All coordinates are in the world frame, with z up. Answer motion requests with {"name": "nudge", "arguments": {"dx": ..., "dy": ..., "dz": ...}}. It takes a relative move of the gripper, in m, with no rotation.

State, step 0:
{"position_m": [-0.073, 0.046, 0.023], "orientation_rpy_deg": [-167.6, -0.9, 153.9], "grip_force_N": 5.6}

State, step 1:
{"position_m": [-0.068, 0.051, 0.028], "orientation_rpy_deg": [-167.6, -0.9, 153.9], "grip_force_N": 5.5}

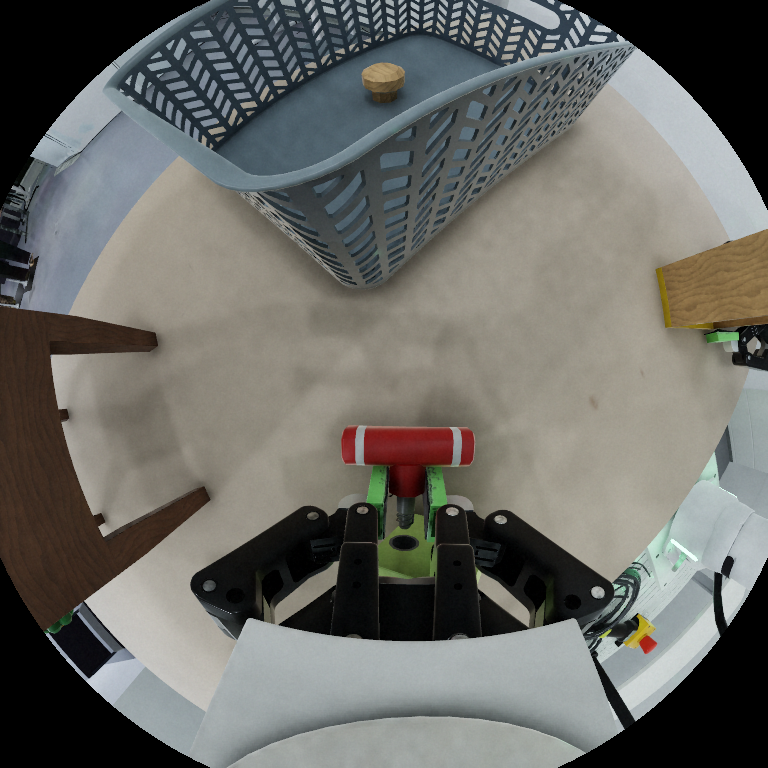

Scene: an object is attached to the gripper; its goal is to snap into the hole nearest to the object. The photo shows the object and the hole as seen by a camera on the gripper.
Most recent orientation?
[-167.6, -0.9, 153.9]
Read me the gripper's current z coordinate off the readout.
0.028 m
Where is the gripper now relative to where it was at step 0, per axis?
[0.005, 0.005, 0.005]
